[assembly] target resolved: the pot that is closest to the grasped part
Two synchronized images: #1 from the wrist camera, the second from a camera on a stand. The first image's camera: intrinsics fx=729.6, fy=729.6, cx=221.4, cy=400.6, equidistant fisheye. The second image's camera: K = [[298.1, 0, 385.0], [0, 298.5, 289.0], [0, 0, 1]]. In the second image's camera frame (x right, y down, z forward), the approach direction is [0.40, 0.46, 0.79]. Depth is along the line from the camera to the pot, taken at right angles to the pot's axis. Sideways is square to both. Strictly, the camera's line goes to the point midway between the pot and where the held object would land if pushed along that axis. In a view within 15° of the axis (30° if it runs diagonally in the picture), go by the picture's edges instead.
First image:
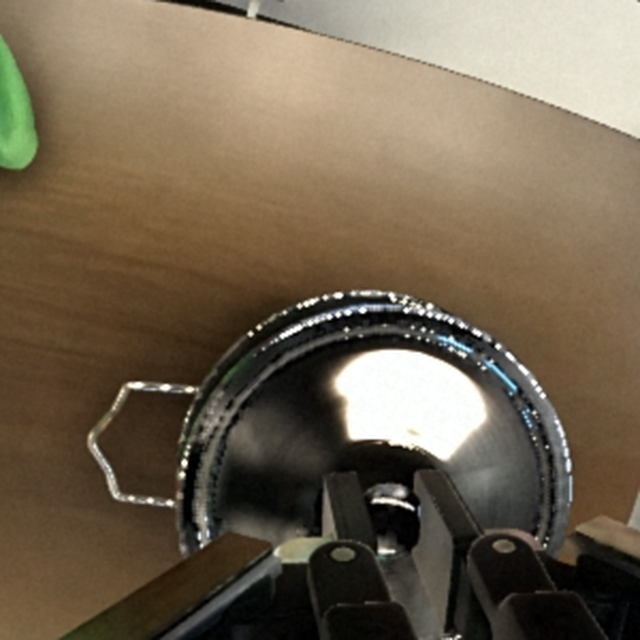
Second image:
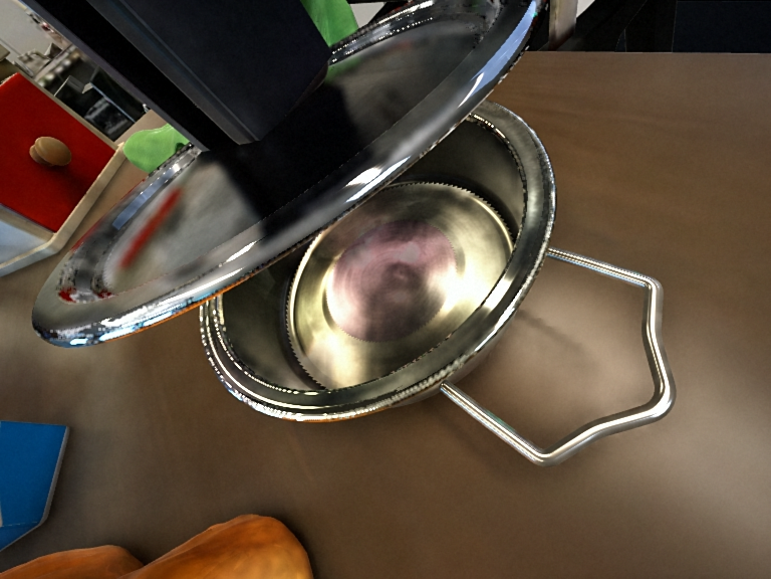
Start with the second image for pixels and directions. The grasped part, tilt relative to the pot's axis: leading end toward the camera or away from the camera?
toward
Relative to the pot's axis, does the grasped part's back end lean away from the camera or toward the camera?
away
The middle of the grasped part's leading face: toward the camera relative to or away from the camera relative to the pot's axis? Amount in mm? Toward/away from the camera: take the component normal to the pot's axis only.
away, 1 mm
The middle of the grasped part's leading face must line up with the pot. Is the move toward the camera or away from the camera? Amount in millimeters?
toward, 1 mm
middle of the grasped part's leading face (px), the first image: (379, 508)
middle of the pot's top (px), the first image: (359, 474)
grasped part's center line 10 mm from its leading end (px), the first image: (386, 520)
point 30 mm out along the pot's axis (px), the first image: (391, 518)
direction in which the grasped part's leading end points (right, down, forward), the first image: [0.05, -0.13, 0.99]
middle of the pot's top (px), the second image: (342, 218)
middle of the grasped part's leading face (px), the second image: (277, 136)
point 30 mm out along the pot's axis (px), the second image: (260, 114)
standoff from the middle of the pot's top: 25 mm
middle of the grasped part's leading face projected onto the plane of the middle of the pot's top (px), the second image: (339, 216)
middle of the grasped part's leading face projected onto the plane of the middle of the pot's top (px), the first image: (354, 473)
